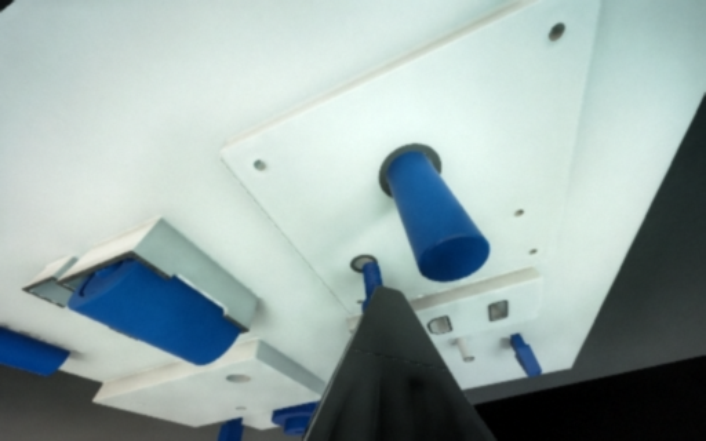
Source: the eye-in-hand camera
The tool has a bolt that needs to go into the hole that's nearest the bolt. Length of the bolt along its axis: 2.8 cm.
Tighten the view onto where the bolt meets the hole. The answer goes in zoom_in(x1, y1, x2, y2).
zoom_in(300, 210, 440, 350)
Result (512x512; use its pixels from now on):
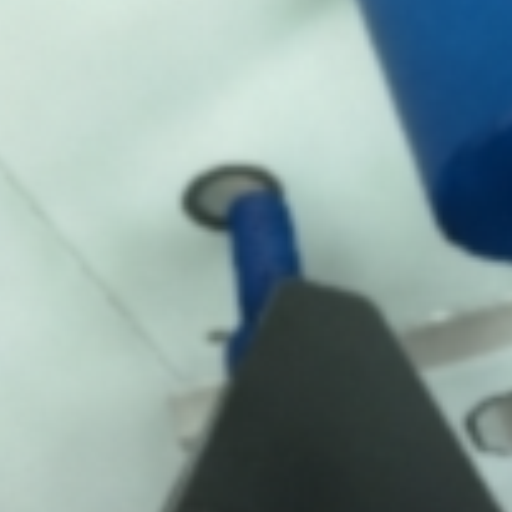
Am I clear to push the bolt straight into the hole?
Not yet. Swing the bolt's tail end 3 deg away from the camera, pivoting on its leading end. Shift the bolt 3.0 mm left and 2.3 mm toward the camera. Then push it straight in.
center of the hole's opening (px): (232, 199)
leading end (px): (258, 211)
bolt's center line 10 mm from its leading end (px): (268, 272)
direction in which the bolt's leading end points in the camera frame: [-0.06, -0.58, 0.81]
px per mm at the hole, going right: 7.8
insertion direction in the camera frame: [-0.07, -0.63, 0.78]
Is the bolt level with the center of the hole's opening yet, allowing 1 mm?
yes
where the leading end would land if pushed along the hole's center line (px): (257, 207)
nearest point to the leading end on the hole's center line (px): (233, 203)
